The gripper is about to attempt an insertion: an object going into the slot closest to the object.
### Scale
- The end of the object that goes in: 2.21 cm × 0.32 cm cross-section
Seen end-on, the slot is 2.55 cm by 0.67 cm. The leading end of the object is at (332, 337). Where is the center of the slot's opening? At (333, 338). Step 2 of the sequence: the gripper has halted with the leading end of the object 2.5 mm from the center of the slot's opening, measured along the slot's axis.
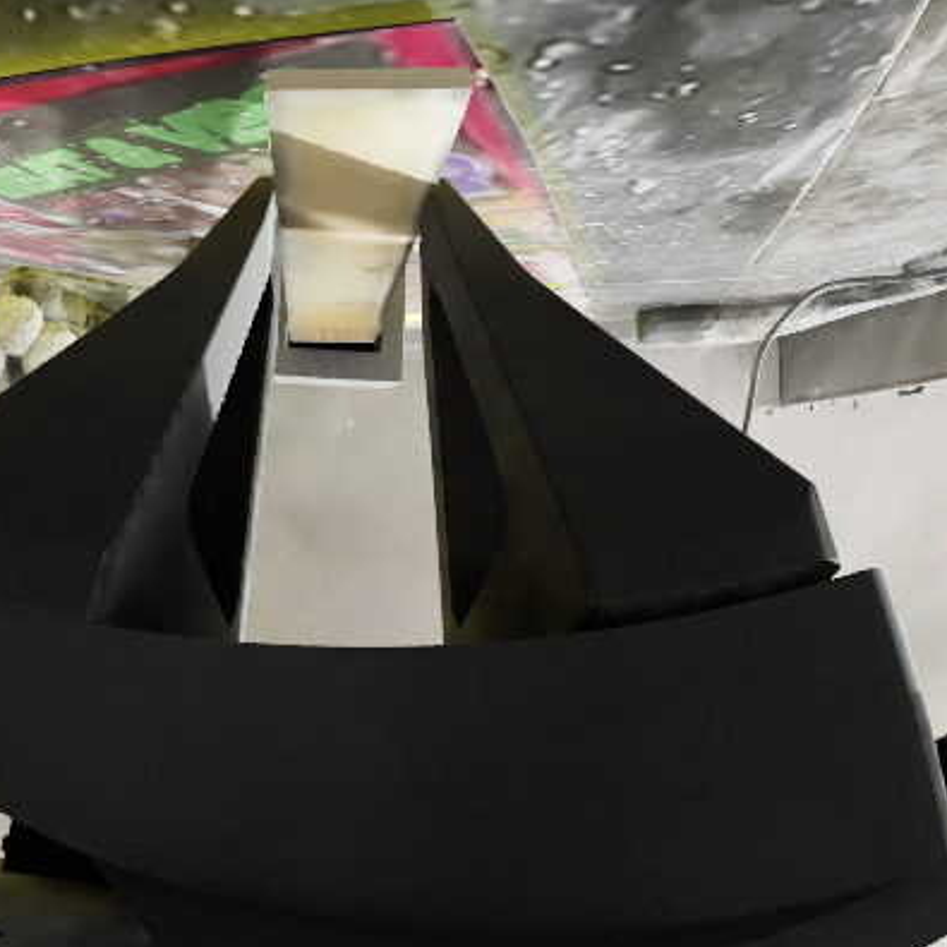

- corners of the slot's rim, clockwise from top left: (286, 322), (382, 328), (381, 352), (284, 347)
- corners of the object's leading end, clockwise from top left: (290, 330), (374, 331), (374, 343), (290, 342)
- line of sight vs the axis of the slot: 5.8°
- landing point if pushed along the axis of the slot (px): (332, 338)
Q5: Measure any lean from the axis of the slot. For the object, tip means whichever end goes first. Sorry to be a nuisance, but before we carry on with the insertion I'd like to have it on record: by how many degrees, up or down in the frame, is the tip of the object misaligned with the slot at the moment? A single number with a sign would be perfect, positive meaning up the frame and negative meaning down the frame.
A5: -6.3°
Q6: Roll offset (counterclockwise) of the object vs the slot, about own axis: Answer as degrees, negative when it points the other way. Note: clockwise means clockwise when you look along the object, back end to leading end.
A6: 2.5
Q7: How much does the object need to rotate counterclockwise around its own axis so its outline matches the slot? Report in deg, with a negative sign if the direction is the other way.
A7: -2.5
